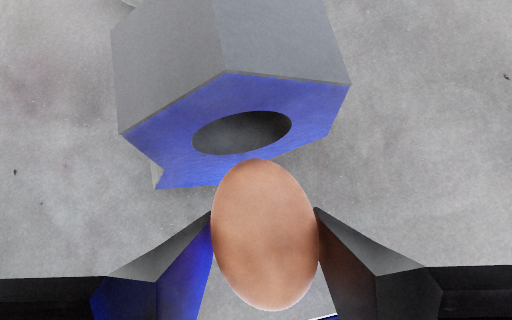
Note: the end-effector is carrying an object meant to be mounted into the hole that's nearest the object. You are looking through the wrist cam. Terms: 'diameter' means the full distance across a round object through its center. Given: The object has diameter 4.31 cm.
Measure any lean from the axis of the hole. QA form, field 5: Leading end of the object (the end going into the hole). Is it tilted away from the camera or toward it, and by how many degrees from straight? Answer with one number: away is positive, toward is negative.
2°
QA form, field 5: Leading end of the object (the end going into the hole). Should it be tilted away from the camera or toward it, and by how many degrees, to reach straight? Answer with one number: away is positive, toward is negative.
-2°
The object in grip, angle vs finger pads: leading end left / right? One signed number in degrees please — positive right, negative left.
-10
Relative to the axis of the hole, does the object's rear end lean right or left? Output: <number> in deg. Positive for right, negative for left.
0
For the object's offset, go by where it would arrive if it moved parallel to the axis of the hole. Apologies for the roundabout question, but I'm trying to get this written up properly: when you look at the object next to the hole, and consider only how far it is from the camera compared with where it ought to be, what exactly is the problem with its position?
It's too close to the camera
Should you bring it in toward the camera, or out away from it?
Out away from it
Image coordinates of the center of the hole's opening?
(242, 135)
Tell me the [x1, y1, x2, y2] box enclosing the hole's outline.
[191, 110, 291, 154]
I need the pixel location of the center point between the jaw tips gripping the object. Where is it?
(263, 221)
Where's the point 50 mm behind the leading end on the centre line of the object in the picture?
(274, 278)
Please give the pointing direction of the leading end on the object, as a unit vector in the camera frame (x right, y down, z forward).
[-0.20, -0.92, 0.34]
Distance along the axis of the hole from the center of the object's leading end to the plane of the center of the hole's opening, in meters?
0.0155 m
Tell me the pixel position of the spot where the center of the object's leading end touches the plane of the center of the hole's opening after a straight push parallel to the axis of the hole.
(242, 129)
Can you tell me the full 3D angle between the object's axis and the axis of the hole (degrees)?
2 degrees
